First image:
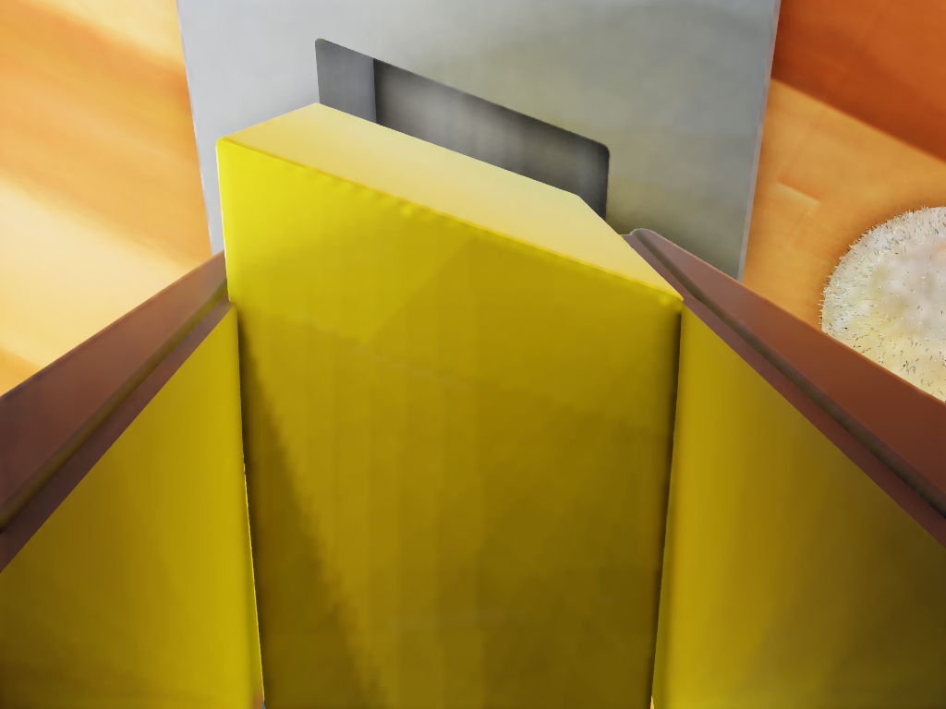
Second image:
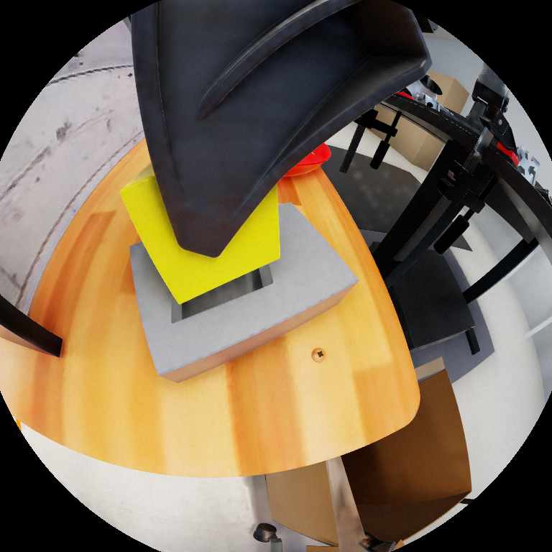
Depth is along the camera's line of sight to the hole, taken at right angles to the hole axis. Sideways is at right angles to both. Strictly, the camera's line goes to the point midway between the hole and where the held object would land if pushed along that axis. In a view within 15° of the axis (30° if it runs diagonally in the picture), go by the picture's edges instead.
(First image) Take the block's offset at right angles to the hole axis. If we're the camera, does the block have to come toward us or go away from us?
toward us

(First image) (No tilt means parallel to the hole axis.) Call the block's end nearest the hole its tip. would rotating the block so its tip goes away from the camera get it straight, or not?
no

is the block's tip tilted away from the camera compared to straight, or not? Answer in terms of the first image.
yes

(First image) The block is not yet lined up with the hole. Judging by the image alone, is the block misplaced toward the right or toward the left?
Toward the right

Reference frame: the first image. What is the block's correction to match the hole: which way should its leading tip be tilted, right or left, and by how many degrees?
Right, 9 degrees

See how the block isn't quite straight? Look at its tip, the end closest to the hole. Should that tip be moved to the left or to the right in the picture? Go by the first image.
Right

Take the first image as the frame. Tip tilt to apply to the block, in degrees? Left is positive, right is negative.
-9°
